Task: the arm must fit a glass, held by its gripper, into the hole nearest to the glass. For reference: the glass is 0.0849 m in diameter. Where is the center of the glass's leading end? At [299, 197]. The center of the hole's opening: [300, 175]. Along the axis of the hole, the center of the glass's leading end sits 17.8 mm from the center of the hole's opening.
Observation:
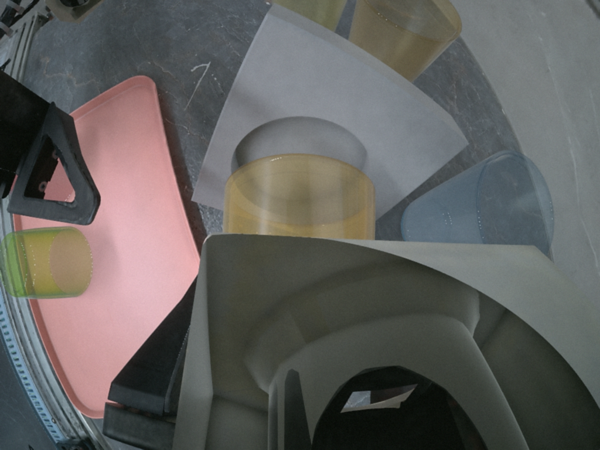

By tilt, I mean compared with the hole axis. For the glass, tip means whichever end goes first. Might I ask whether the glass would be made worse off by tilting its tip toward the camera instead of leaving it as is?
Yes

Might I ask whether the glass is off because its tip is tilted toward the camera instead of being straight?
Yes

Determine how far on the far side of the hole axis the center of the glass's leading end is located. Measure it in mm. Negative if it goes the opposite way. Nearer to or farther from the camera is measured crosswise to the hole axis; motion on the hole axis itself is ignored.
-0.4

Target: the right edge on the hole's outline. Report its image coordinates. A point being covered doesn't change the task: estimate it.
[369, 178]

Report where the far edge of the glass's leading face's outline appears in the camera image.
[299, 225]

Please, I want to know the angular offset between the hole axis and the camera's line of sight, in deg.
45 deg

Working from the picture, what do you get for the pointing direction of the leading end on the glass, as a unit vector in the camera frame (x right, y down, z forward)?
[0.03, -0.93, 0.38]

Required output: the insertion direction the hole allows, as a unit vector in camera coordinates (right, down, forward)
[0.02, -0.82, 0.57]

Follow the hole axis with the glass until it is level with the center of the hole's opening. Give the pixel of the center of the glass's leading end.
[300, 175]
